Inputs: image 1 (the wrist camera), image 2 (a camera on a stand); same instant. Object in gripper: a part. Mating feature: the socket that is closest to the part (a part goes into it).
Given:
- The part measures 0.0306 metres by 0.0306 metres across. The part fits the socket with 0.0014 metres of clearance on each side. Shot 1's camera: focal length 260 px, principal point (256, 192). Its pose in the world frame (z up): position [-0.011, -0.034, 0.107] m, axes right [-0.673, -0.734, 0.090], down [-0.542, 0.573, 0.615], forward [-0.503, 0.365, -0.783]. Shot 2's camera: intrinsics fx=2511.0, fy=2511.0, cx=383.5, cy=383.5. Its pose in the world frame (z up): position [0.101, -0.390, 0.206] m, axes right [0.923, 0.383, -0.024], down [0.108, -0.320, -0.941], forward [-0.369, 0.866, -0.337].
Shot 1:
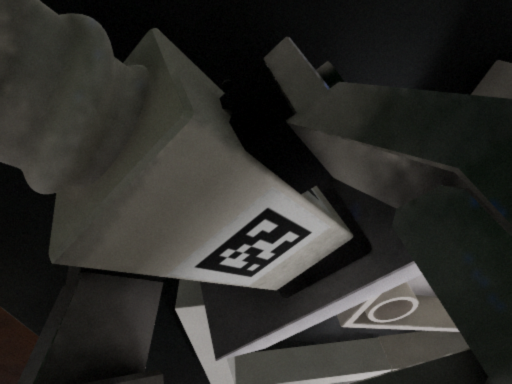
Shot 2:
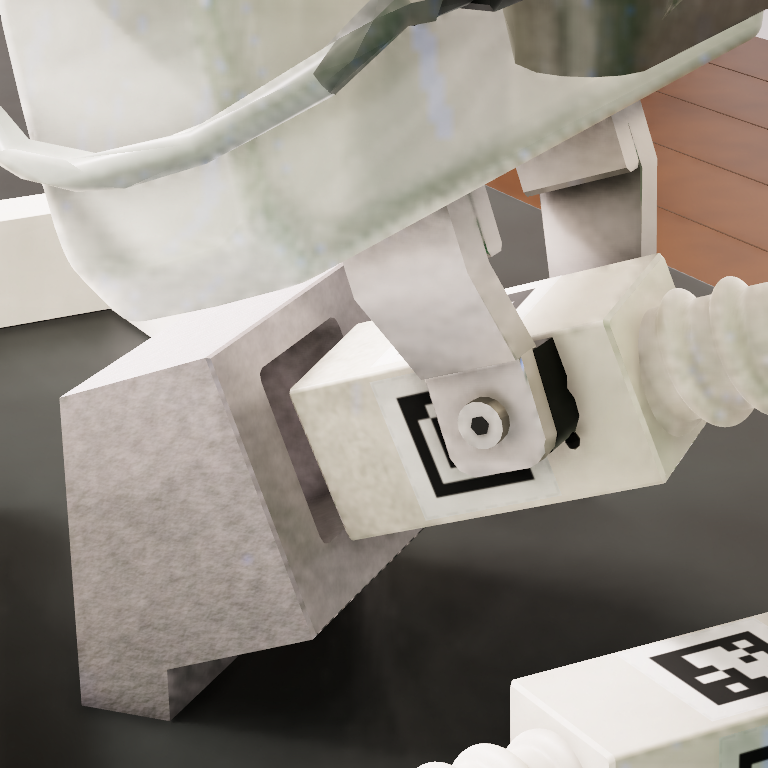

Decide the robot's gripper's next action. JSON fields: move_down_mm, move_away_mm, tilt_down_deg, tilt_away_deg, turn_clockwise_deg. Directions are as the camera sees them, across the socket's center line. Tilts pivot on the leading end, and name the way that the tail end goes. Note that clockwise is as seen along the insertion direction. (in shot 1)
{"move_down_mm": -0.2, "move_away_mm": -2.7, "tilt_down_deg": 3, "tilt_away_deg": 1, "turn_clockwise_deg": 5}

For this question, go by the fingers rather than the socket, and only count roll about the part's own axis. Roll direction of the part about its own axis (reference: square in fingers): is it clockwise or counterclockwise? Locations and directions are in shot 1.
counterclockwise
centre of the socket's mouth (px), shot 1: (302, 230)
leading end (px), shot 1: (291, 226)
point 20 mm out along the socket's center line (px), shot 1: (269, 217)
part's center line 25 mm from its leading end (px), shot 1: (247, 203)
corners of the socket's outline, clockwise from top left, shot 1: (251, 216), (320, 165), (375, 250), (282, 300)
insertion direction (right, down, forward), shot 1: [0.60, 0.30, 0.74]
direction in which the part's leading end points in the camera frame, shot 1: [0.57, 0.34, 0.75]
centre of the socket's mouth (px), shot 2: (329, 427)
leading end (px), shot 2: (352, 430)
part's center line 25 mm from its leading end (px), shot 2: (472, 405)
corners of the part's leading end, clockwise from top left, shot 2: (285, 391), (356, 322), (414, 467), (348, 542)
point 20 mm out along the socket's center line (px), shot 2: (426, 403)
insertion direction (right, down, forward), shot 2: [-0.86, 0.22, 0.46]
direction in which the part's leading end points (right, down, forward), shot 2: [-0.84, 0.19, 0.51]
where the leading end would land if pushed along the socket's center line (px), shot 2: (337, 434)
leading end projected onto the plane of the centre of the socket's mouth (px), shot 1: (295, 228)

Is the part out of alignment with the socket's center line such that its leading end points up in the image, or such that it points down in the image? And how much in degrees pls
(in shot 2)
2 deg up
